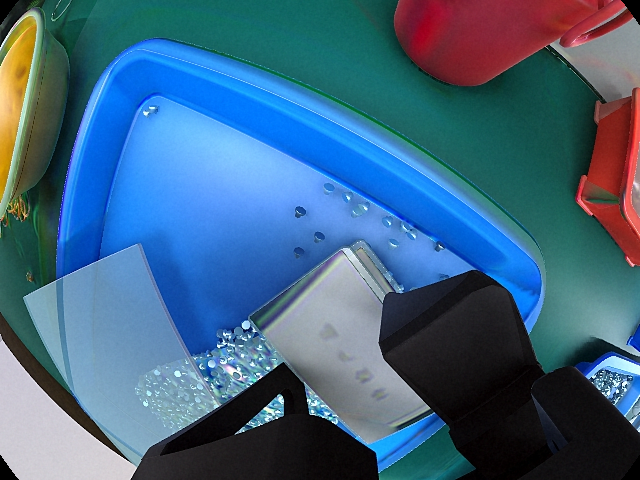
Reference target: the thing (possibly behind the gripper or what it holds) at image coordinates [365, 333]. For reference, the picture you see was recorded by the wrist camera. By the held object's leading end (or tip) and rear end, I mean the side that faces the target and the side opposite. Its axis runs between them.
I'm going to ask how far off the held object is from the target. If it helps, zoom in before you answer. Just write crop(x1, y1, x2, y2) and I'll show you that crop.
crop(170, 130, 520, 480)
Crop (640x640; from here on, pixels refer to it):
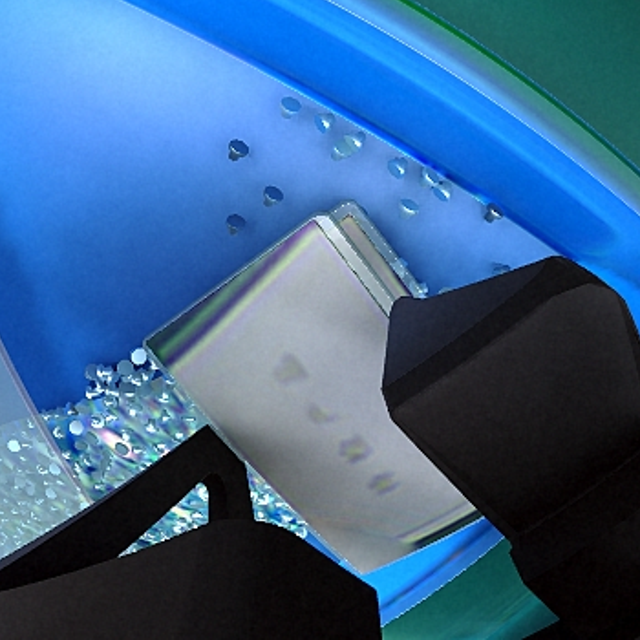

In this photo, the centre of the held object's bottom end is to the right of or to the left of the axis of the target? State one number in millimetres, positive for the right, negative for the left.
-4.1

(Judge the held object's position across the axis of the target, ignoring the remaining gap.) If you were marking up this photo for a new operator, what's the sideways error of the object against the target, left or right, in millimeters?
Left, 4.1 mm

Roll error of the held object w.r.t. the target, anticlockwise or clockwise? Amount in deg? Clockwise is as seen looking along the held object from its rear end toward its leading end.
0°

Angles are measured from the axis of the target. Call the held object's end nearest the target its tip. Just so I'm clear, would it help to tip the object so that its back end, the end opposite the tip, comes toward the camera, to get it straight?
No

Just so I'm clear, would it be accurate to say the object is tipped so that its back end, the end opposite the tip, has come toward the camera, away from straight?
Yes

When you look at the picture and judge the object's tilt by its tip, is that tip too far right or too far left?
The tip is too far right.

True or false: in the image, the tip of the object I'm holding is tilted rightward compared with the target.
True

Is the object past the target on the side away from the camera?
No

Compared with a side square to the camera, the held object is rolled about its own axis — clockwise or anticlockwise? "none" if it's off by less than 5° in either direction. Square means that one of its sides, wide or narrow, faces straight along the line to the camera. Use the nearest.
Anticlockwise
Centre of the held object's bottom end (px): (348, 429)
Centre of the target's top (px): (356, 372)
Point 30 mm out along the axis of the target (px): (364, 432)
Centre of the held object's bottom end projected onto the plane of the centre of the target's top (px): (342, 366)
